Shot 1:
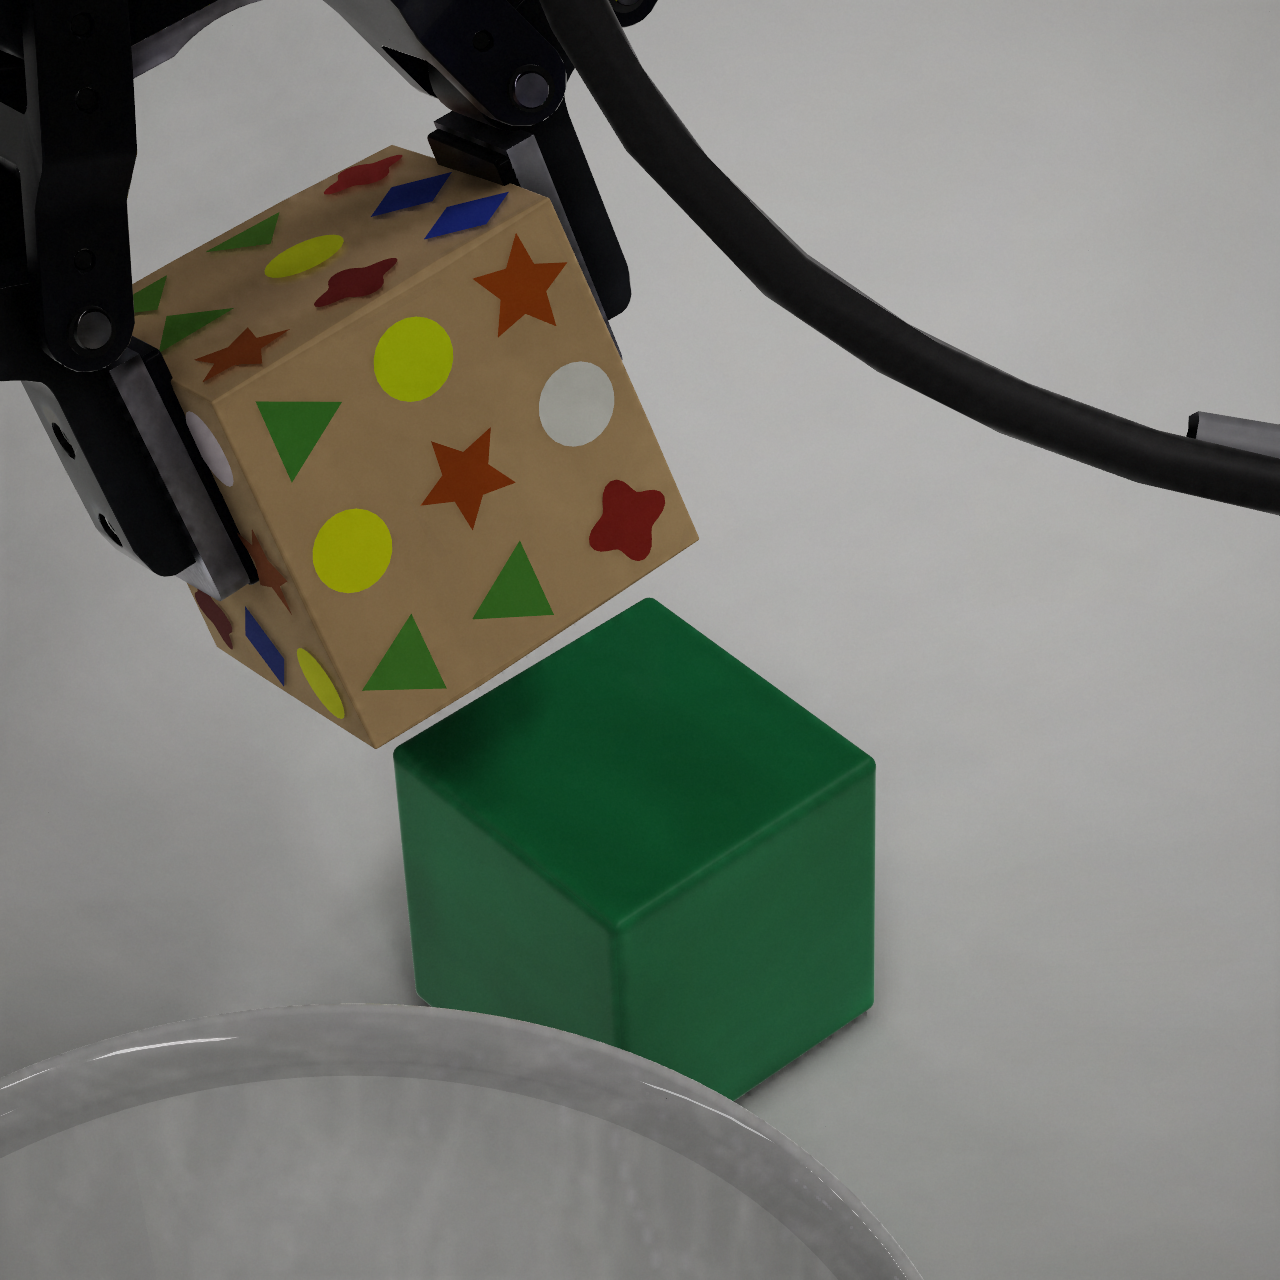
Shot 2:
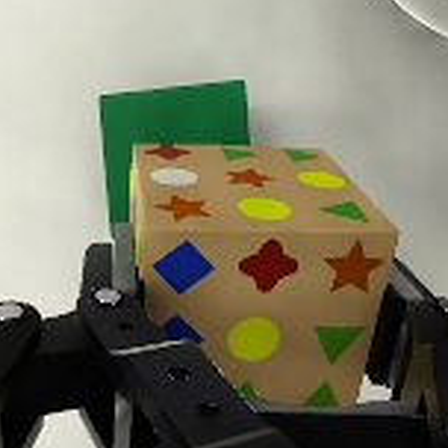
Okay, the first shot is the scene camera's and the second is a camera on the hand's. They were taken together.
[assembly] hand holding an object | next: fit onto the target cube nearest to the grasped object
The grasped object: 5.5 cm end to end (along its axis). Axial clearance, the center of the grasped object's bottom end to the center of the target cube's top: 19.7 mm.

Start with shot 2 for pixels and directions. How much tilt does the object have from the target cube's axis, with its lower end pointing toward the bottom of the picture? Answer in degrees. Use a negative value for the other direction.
-23

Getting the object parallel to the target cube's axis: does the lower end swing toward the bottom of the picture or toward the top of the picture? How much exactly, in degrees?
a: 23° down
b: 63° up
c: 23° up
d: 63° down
a

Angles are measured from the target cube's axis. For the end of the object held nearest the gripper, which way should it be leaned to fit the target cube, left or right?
left

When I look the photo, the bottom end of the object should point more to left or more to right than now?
right

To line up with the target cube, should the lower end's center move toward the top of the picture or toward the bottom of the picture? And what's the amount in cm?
Up, 2.1 cm

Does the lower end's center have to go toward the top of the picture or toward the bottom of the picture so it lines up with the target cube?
Up

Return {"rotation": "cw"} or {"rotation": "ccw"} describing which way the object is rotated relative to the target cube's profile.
{"rotation": "cw"}

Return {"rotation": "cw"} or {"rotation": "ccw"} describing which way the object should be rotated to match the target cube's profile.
{"rotation": "ccw"}
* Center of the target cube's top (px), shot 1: [632, 752]
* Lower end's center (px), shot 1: [458, 606]
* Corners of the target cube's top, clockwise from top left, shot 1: [385, 747], [649, 588], [882, 757], [614, 930]
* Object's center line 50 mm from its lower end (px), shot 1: [316, 293]
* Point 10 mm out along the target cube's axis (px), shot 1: [630, 699]
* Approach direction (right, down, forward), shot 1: [0.03, 0.75, 0.67]
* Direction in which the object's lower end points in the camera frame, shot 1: [0.36, 0.83, 0.43]
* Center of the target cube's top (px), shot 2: [176, 161]
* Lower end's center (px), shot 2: [218, 229]
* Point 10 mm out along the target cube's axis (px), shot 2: [175, 159]
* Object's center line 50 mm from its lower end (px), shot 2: [251, 325]
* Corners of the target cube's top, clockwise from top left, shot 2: [96, 94], [246, 77], [257, 229], [110, 241]
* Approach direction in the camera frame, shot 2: [0.12, -0.08, 0.99]
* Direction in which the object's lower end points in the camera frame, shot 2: [-0.02, -0.46, 0.89]
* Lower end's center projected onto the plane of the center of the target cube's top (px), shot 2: [217, 226]
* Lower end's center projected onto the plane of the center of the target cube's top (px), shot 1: [467, 711]
